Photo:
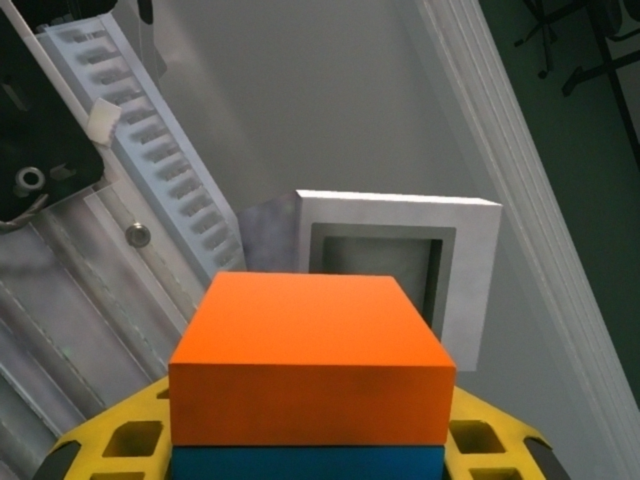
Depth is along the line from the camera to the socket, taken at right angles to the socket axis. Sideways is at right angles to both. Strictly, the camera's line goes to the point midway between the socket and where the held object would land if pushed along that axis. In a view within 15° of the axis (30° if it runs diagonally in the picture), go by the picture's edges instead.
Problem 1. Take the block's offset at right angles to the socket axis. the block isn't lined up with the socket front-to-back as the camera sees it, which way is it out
forward, toward the camera
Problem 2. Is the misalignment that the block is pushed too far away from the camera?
No
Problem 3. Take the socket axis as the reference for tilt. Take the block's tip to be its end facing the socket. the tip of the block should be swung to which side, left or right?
left
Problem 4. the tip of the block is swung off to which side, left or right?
right
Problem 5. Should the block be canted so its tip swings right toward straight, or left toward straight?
Left
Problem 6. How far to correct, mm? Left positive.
-36.6 mm
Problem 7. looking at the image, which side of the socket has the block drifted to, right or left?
left
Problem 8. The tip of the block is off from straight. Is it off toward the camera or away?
away
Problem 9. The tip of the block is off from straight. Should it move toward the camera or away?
toward
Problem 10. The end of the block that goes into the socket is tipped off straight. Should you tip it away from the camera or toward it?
toward
